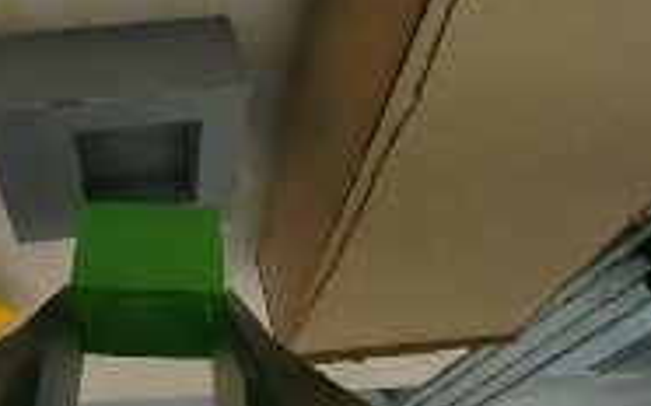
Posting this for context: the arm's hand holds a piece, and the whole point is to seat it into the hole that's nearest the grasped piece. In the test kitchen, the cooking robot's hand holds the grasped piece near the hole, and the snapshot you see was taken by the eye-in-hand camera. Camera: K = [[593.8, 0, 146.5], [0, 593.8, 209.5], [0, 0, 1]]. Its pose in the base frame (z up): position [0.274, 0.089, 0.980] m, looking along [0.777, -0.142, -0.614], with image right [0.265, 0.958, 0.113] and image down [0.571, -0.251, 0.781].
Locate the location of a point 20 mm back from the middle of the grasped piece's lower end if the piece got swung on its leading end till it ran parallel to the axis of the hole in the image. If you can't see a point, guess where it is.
x=160, y=317
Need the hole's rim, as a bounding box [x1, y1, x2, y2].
[68, 119, 202, 214]
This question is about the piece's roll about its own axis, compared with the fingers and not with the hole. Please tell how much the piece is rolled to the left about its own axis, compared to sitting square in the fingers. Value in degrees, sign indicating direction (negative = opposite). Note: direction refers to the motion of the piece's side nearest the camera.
-1.5
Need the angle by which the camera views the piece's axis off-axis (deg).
54.7 deg
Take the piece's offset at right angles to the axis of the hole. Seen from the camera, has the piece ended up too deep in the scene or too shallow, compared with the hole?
Too shallow
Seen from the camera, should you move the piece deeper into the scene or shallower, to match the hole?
Deeper
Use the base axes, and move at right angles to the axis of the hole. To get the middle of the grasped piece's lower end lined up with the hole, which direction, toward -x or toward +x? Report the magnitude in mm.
+x, 2.5 mm
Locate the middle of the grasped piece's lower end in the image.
x=149, y=244
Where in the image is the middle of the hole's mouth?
x=138, y=170
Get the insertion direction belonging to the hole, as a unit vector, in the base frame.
[0.00, 0.00, -1.00]
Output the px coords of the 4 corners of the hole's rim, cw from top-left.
x=68, y=132, x=202, y=119, x=196, y=203, x=83, y=214
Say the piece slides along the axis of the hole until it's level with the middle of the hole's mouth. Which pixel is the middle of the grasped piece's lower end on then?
x=138, y=164
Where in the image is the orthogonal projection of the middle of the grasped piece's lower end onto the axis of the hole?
x=149, y=250
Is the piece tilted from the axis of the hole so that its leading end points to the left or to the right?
right
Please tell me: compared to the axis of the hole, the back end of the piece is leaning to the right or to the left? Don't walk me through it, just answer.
left
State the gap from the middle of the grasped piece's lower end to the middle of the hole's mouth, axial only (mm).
26.6 mm
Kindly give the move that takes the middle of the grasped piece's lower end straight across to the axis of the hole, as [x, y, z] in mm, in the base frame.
[2.5, -0.8, 0.0]
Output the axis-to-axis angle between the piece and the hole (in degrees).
8.6 deg
